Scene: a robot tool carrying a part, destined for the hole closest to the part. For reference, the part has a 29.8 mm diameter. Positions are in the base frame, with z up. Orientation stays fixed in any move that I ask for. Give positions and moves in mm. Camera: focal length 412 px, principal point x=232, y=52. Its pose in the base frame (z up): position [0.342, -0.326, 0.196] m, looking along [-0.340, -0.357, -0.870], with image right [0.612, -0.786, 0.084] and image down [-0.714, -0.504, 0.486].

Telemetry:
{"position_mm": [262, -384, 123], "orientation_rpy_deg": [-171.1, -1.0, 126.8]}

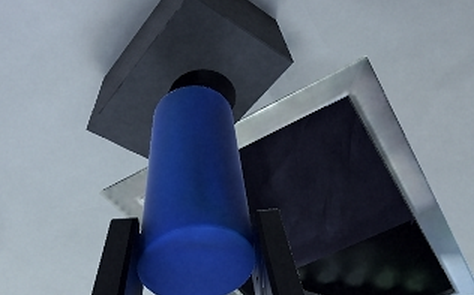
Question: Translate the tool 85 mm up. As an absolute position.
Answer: [262, -384, 208]
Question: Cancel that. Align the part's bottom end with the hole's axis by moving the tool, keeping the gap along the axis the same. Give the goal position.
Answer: [256, -393, 123]
